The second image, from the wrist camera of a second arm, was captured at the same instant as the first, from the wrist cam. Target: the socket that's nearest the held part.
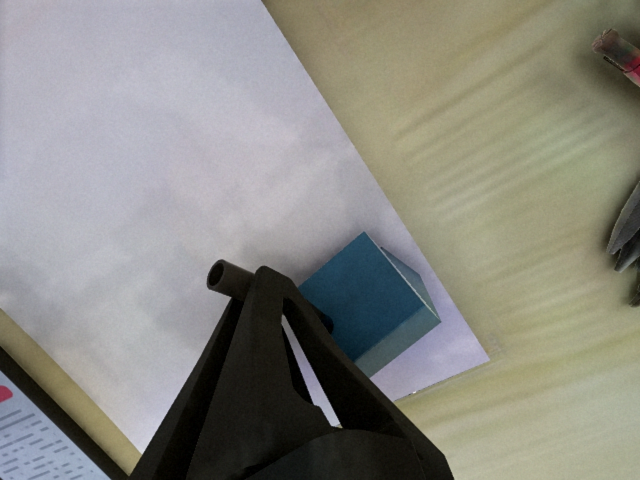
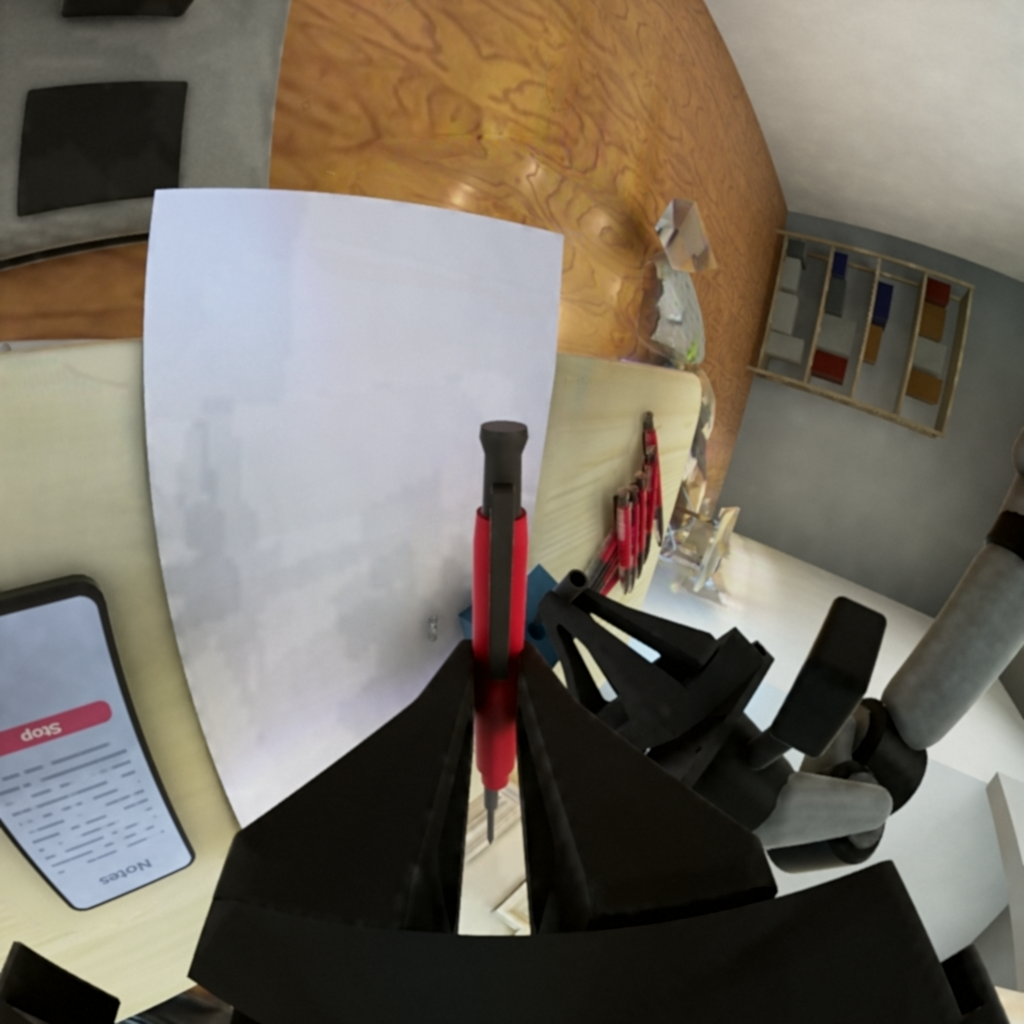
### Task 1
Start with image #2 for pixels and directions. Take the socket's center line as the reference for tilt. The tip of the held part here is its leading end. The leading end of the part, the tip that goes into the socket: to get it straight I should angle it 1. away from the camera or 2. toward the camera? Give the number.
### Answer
2
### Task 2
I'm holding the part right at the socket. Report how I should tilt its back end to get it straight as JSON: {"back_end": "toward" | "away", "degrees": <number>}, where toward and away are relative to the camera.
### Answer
{"back_end": "away", "degrees": 10.8}
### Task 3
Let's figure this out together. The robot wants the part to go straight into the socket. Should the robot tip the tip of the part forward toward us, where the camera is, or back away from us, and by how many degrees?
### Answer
Forward toward us, 10.8 degrees.
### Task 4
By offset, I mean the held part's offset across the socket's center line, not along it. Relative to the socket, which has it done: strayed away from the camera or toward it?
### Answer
away
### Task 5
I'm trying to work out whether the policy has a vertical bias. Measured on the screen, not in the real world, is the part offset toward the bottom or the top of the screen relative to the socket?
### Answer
Top
